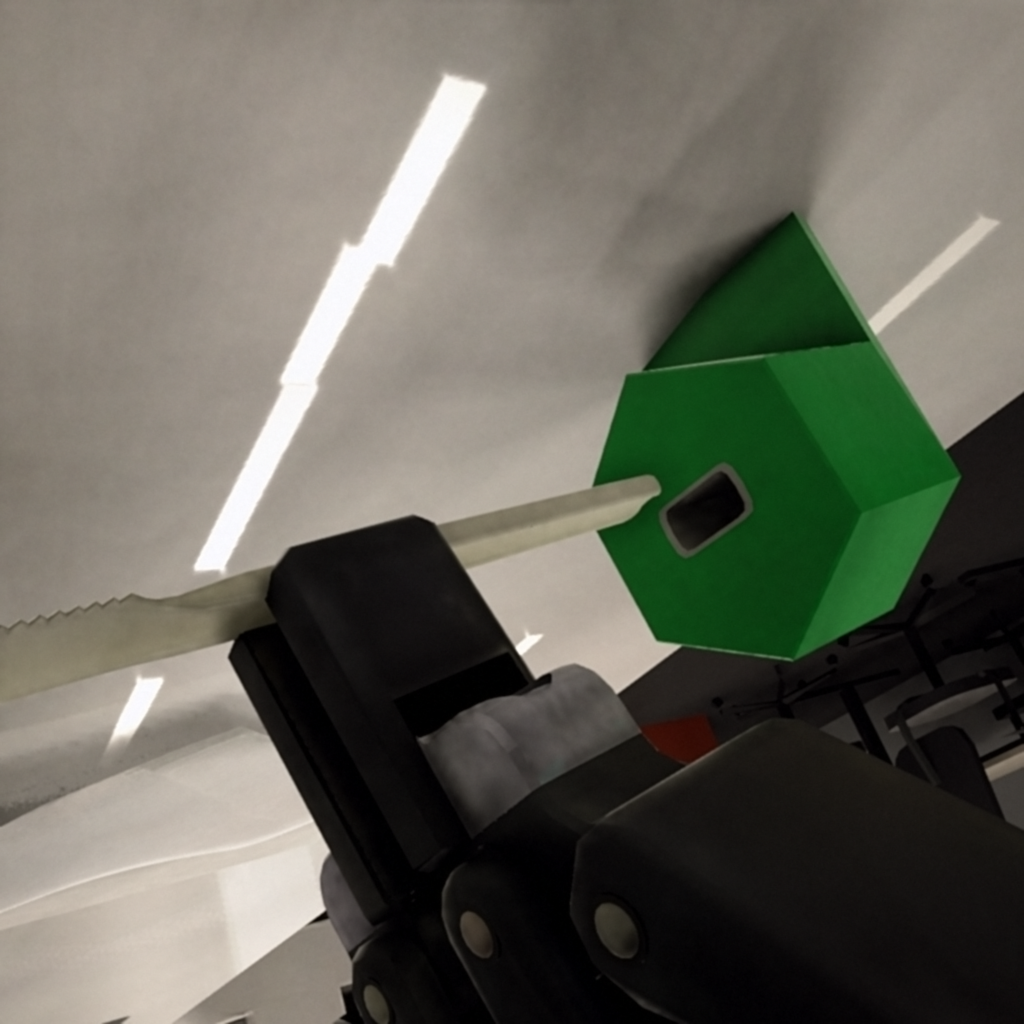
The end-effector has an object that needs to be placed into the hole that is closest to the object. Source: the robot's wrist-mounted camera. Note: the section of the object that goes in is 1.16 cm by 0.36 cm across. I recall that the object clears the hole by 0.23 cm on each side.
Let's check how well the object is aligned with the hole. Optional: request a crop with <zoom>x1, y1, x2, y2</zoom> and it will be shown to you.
<zoom>420, 330, 830, 740</zoom>
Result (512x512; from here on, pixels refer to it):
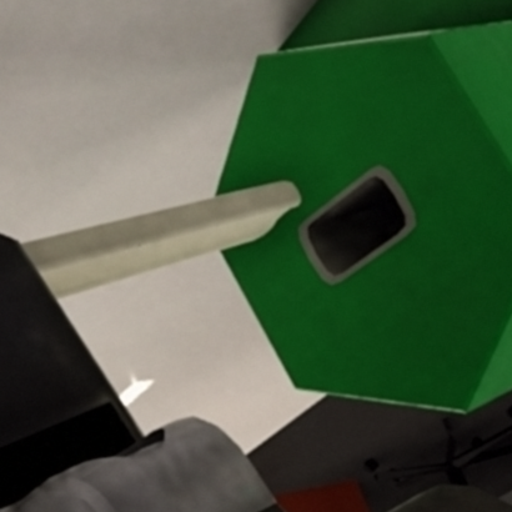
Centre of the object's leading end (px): (280, 207)
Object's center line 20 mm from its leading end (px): (177, 236)
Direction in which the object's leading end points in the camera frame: [0.71, -0.18, 0.68]
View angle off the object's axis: 40 deg
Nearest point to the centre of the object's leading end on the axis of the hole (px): (309, 241)
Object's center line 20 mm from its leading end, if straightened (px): (174, 236)
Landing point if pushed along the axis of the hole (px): (325, 195)
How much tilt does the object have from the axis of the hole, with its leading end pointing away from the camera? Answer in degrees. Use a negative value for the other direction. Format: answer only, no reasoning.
1
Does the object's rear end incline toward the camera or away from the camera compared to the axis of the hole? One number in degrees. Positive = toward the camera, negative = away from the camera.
1
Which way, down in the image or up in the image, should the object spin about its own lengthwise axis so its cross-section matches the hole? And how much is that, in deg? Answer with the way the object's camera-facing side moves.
2 deg down
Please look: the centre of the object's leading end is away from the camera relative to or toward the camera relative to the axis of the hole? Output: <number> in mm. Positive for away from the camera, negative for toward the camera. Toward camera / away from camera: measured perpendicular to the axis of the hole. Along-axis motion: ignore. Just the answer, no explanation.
3.2
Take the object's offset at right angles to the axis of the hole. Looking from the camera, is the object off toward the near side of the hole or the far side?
Far side
